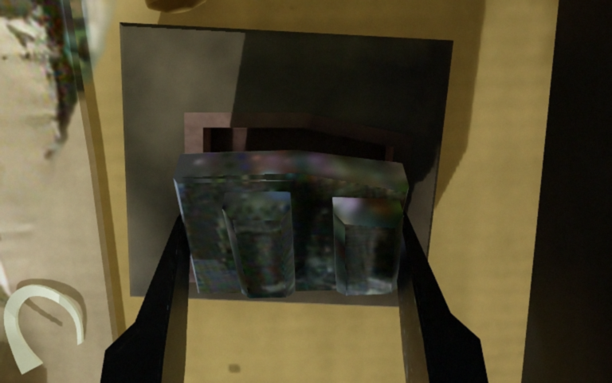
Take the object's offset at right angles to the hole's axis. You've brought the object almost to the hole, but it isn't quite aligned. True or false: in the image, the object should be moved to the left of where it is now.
False

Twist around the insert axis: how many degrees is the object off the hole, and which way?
2°, counterclockwise

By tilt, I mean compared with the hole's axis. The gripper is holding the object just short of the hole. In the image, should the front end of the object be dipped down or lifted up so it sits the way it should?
down
